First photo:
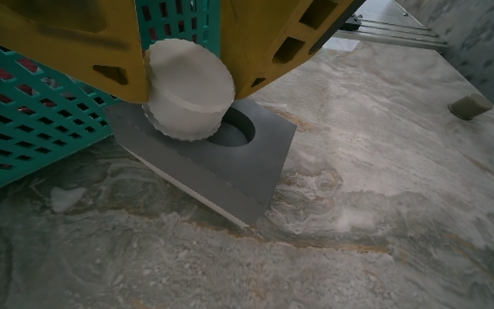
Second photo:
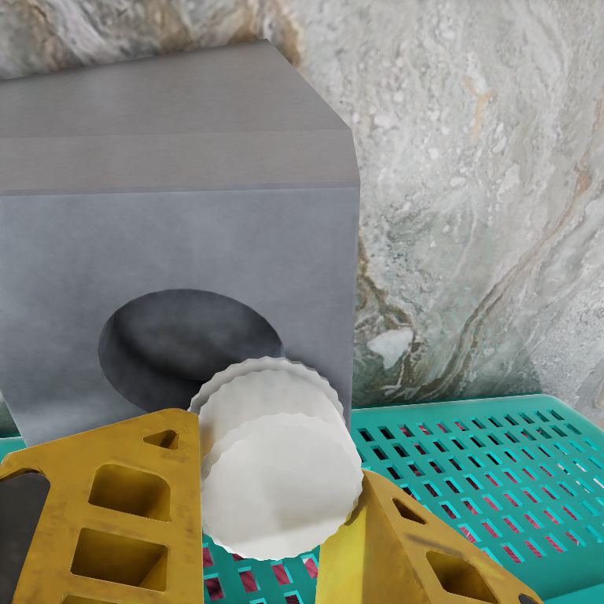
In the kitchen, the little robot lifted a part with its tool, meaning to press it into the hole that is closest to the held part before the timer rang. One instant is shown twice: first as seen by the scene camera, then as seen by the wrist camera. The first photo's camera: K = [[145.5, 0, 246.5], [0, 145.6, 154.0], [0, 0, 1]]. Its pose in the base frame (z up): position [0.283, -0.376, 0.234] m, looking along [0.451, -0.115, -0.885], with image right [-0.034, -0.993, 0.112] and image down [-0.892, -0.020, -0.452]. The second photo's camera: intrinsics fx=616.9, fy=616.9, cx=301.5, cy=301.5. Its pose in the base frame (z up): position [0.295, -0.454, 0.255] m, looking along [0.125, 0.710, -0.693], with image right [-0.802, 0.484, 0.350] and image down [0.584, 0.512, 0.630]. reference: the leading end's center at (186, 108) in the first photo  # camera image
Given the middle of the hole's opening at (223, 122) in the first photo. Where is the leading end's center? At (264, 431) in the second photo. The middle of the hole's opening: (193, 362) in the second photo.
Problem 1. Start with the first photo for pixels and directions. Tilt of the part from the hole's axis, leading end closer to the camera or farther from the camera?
Farther
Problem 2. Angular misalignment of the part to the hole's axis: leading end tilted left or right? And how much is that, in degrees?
Left, 11°
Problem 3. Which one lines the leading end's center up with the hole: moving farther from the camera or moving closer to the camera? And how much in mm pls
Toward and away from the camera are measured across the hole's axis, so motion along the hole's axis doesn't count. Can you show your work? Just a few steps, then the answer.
The first photo: leading end at (186, 108), hole at (223, 122)
The second photo: leading end at (264, 431), hole at (193, 362)
Let g be the gap along the axis, d the offset away from the first photo's camera, and s the offset to the right in the first photo
s ≈ -18.3 mm
In the first photo it looks 1.2 mm out along the axis: 0.82 g + 0.57 d + 0.08 s = 1.2
In the second photo it looks 16.4 mm across the axis (right is positive): -0.7 d - 0.71 s = 16.4
Solving: g = 6.6 mm, d = -4.9 mm
So: Farther, 4.9 mm
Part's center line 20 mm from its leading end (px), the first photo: (196, 74)
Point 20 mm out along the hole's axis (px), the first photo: (233, 86)
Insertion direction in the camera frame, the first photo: [-0.32, 0.65, 0.69]
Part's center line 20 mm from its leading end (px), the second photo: (280, 491)
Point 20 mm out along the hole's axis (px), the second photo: (178, 444)
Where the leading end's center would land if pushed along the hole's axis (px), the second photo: (265, 406)
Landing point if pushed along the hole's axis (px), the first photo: (186, 120)
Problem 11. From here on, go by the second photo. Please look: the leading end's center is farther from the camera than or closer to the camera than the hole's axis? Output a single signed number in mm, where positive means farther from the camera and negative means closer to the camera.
10.9
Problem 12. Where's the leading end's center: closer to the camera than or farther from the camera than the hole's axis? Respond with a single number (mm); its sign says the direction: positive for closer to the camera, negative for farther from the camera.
-10.9
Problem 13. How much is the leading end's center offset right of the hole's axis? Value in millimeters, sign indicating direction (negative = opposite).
15.5
